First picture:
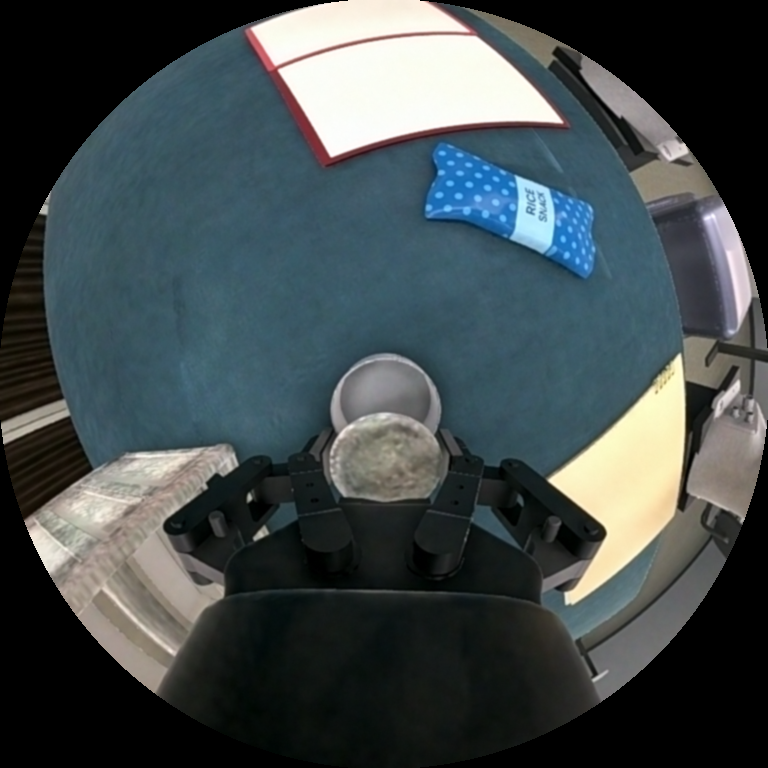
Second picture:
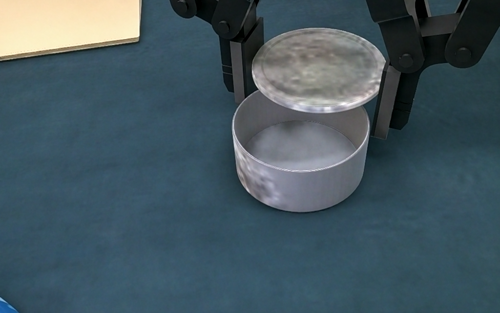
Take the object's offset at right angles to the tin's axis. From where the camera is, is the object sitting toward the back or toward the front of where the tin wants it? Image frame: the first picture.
back
